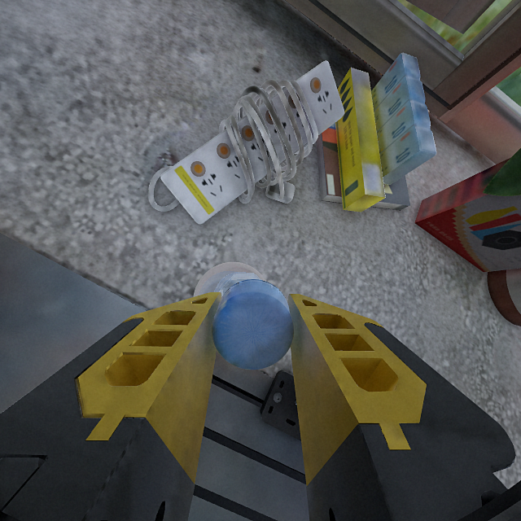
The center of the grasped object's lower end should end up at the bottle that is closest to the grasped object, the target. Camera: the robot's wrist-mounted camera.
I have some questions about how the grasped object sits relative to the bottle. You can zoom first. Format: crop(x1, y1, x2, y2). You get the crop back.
crop(160, 240, 310, 390)
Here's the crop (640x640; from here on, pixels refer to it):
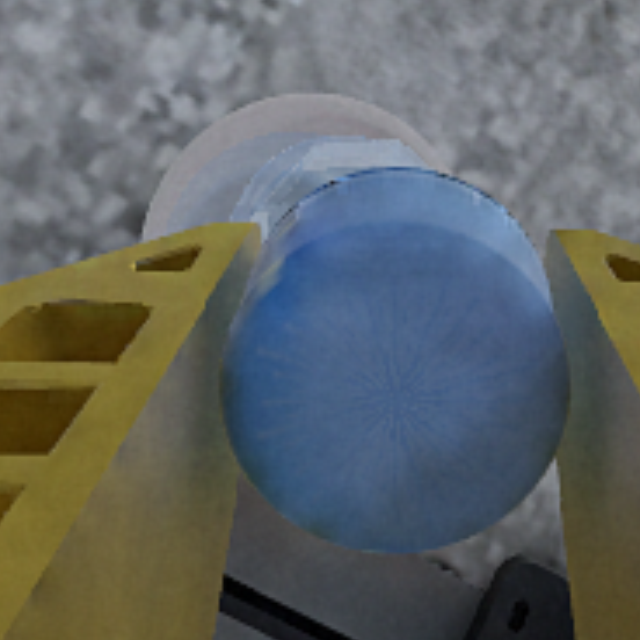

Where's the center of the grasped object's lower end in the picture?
(398,309)

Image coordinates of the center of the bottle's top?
(367,247)

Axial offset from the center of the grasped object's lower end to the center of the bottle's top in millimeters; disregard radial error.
Can't tell exactly when looking along the axis: about 6 to 17 mm. A side view would settle it.

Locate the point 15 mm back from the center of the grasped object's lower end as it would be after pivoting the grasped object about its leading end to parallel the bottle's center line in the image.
(433,317)

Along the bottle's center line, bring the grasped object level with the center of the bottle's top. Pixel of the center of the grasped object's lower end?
(384,306)

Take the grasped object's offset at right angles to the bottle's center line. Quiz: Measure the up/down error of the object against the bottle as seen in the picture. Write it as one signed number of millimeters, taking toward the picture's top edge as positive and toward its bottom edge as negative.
-7 mm

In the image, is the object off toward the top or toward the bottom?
Bottom

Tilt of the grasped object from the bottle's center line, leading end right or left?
right

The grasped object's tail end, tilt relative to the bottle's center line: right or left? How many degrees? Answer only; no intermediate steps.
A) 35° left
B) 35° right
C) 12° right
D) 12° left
D

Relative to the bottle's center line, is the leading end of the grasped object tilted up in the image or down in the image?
up

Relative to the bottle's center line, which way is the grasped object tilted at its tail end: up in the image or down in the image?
down
